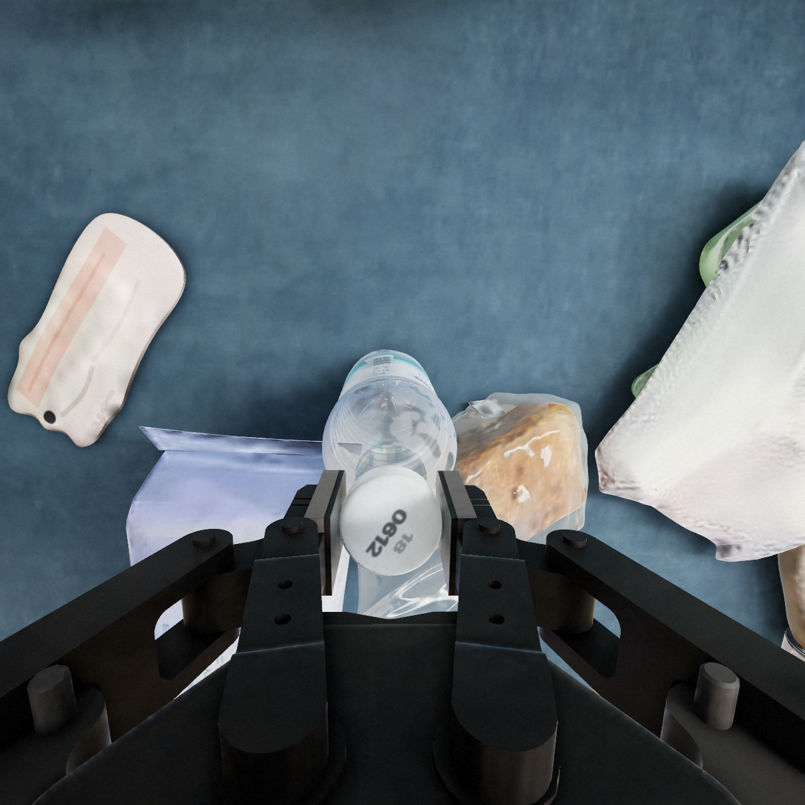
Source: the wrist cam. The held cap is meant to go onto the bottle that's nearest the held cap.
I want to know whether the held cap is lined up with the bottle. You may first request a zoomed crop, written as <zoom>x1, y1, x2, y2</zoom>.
<zoom>300, 420, 460, 580</zoom>
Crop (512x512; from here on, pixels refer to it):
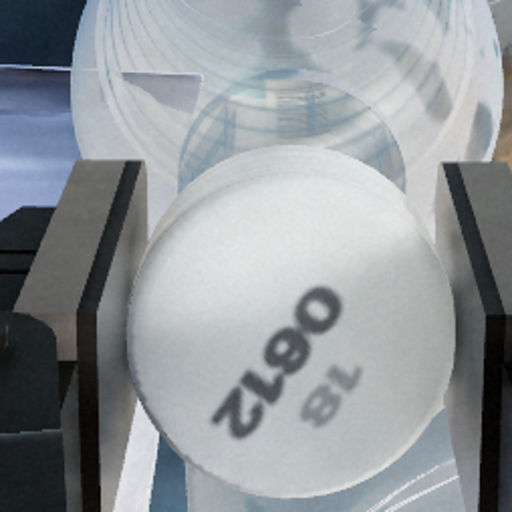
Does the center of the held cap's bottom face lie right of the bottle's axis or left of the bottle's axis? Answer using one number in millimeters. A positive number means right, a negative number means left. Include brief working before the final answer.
Leading end at (290, 291), bottle at (293, 236)
Gap along the axis ≈ 5.7 mm
Pushed straight on, it lands at (290, 265)
Its miss has a component of 4.8 px left
Scale that way ≈ 9.53 px/mm
Offset = 4.8 / 9.53 = 0.5 mm
So: -0.5
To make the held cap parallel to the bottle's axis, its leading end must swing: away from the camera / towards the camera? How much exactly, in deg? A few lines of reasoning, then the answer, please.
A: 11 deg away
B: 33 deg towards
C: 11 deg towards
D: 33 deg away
If it were straight, the held cap would be seen about 27° from end-on
It's seen about 16° from end-on
Its tail end leans 27 - 16 = 11° towards the camera, so its leading end points away from the camera
So: C
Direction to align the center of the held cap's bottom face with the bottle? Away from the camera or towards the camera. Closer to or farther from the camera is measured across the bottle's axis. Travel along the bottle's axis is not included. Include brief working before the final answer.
Leading end at (290, 291), bottle at (293, 236)
Gap along the axis ≈ 5.7 mm
Pushed straight on, it lands at (290, 265)
Its miss has a component of 29.6 px away from the camera
Scale that way ≈ 8.75 px/mm
Offset = 29.6 / 8.75 = 3.4 mm
So: Towards
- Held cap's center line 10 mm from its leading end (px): (291, 320)
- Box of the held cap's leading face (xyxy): [140, 142, 440, 438]
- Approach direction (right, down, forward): [-0.04, -0.25, 0.97]
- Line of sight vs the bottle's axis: 25 deg
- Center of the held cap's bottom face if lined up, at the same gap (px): (294, 260)
